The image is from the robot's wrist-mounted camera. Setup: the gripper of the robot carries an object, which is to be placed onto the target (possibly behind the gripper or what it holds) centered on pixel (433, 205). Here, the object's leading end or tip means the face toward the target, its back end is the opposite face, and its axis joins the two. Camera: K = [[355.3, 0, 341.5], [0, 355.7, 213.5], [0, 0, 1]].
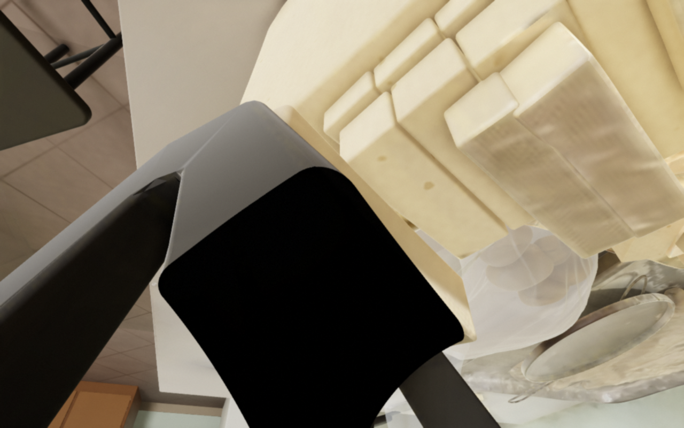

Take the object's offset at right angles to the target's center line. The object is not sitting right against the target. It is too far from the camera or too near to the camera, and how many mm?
Too near to the camera, by 18.7 mm.
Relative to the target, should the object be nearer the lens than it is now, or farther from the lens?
Farther
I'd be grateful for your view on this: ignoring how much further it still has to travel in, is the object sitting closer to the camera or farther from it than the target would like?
closer
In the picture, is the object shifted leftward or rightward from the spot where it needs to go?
It's shifted leftward.
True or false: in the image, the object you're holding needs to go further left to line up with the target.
False
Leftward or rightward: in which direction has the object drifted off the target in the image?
Leftward
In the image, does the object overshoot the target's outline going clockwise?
Yes.
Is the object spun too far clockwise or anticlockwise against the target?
clockwise
